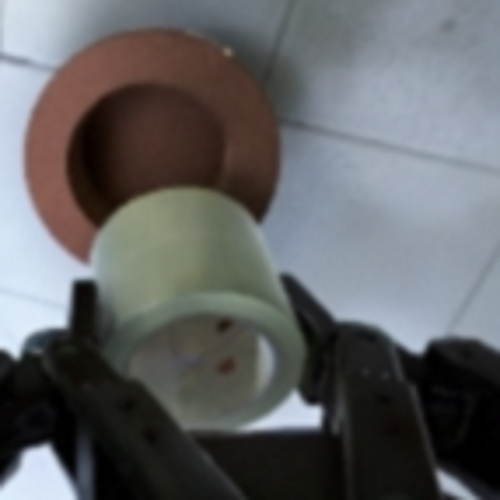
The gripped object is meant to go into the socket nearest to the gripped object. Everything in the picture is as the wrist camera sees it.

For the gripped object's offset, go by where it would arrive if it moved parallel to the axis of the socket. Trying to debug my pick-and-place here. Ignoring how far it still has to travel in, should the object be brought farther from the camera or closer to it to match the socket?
Closer
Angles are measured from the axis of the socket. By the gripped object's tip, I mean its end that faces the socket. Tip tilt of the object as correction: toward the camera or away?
As correction, the tip should be tilted 12° away from the camera.
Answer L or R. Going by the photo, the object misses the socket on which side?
R
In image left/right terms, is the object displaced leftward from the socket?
No
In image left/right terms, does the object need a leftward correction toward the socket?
Yes
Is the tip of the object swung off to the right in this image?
No.
